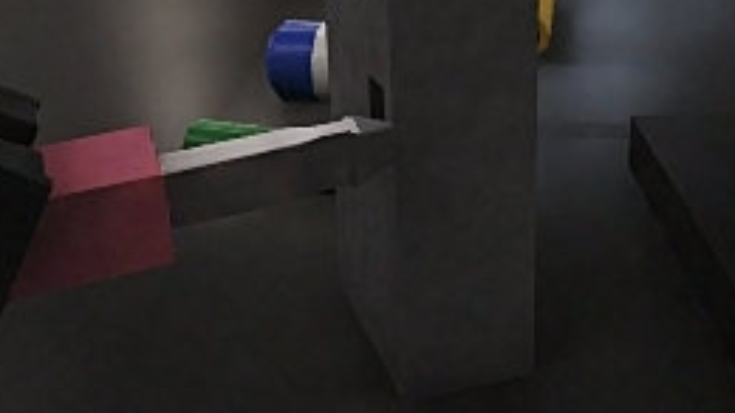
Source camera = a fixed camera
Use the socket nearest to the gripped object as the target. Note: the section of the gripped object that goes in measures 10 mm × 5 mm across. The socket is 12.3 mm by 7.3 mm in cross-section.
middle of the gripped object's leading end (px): (392, 142)
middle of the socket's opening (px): (377, 117)
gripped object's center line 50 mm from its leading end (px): (56, 216)
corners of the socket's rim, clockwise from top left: (368, 73), (383, 88), (386, 161), (371, 143)
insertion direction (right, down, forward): [0.97, -0.14, 0.19]
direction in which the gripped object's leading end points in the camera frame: [0.96, -0.18, 0.23]
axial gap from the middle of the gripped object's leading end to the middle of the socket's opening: 0.5 mm
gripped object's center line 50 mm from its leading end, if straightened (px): (54, 199)
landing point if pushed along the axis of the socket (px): (396, 142)

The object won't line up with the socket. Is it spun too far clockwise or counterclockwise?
It's spun 13° too far clockwise.

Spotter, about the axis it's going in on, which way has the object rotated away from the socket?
Clockwise

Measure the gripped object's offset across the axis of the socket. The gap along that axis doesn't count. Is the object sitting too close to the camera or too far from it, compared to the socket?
Too close

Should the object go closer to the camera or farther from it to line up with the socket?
Farther

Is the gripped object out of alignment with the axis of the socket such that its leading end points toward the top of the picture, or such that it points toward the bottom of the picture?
up

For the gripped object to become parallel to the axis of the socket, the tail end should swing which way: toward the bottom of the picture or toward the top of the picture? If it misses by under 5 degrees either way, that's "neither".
neither
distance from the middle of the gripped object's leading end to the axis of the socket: 8.5 mm
